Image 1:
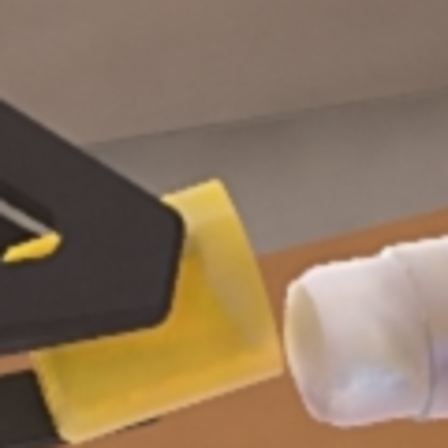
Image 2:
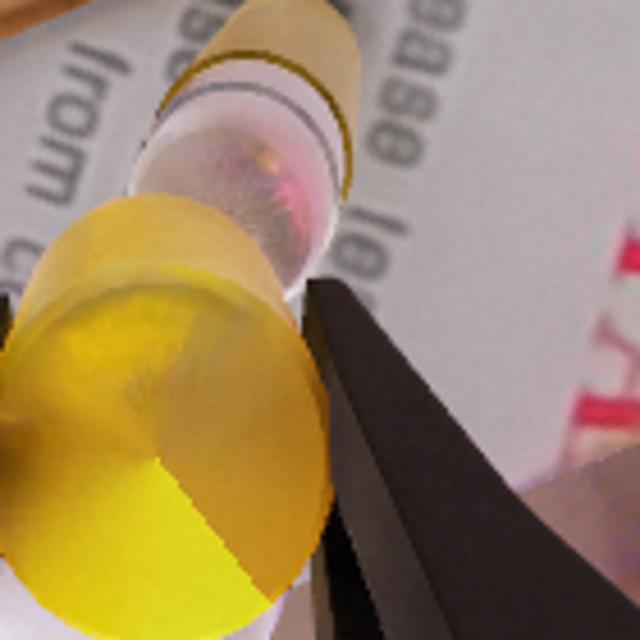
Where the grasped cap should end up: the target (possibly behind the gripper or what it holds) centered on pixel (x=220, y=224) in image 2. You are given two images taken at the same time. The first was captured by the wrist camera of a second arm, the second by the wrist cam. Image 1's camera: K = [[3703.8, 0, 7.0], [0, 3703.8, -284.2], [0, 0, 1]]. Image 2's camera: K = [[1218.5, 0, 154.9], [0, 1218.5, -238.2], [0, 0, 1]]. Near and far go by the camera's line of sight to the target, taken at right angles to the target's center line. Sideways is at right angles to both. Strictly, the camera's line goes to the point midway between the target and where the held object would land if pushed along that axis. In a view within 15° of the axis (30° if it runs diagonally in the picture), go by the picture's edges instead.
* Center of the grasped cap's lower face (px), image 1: (248, 276)
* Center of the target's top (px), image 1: (297, 352)
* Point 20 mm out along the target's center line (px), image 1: (147, 379)
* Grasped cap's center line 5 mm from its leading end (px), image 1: (211, 288)
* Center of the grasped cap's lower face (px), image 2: (153, 335)
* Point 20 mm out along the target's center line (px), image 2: (189, 295)
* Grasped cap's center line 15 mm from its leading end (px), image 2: (155, 390)
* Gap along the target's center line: 5.1 mm
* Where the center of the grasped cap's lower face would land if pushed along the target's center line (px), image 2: (162, 315)
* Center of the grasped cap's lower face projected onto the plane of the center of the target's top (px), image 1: (286, 269)

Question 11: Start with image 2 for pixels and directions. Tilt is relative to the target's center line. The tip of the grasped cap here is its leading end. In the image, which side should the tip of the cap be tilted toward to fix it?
Right

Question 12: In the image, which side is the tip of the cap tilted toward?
Left

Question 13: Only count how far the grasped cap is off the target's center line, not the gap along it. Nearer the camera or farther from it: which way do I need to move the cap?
Nearer the camera.

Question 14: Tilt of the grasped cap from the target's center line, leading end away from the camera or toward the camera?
Away

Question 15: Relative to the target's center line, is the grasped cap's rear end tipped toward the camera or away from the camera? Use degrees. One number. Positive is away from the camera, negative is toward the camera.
-9
